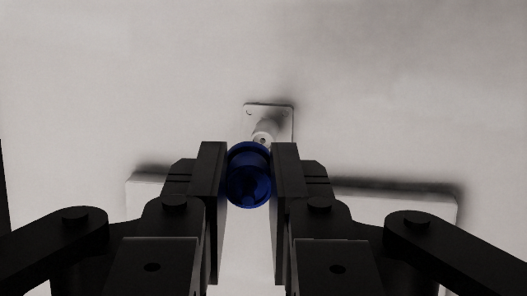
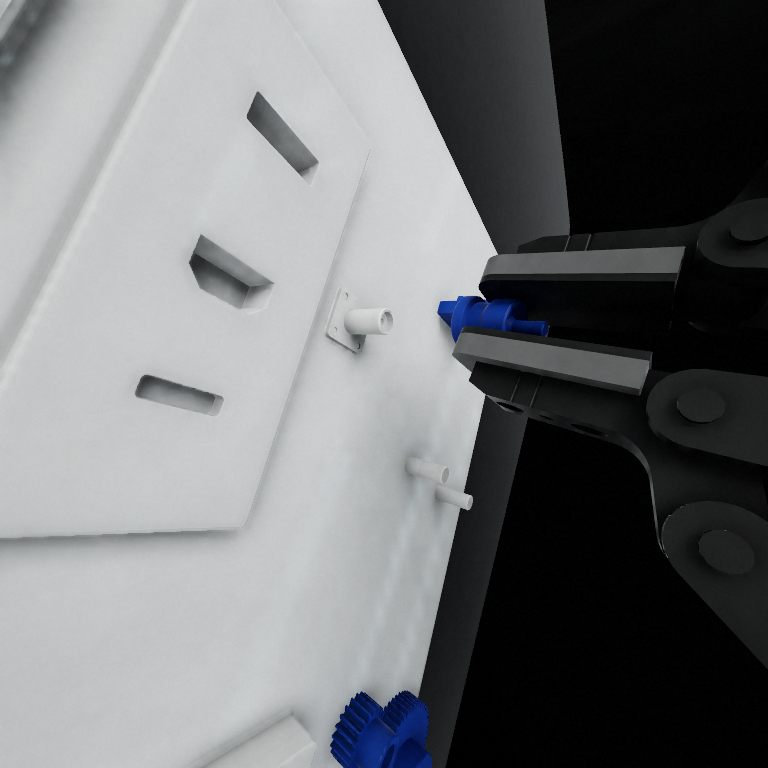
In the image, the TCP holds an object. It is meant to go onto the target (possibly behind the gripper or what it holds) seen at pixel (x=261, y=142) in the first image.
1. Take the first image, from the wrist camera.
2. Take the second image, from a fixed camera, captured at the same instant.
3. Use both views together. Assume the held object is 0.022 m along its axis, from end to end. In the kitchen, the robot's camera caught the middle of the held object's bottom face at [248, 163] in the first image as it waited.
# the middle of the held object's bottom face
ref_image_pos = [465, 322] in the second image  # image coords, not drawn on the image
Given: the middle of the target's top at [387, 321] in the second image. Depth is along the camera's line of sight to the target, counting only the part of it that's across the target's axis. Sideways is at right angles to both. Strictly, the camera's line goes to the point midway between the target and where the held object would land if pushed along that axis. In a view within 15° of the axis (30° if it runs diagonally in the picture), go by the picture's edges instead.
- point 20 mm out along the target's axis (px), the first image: [253, 163]
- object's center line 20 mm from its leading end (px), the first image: [248, 198]
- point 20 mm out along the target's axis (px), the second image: [444, 321]
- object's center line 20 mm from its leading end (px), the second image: [538, 328]
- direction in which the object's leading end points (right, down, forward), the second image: [-0.68, -0.20, 0.70]
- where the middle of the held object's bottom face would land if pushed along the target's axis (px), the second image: [391, 322]
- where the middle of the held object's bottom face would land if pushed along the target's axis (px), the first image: [259, 136]
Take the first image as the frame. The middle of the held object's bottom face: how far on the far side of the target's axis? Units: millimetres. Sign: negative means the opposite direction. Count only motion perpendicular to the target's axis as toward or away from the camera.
-2
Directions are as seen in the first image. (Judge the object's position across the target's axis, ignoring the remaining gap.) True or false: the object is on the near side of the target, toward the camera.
True
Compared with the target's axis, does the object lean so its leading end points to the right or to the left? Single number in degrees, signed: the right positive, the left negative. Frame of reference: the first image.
-10
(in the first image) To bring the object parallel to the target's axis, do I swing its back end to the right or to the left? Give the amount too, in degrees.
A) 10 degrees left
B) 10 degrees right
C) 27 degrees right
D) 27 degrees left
A
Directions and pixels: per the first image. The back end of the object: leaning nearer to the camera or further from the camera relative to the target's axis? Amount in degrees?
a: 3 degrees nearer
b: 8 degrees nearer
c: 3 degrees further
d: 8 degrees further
c
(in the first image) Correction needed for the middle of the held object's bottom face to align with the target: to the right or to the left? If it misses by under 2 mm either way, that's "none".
none
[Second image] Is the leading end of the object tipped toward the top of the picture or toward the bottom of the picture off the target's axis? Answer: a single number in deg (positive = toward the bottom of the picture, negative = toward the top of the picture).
-4
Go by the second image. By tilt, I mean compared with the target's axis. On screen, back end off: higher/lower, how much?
Lower, 4°
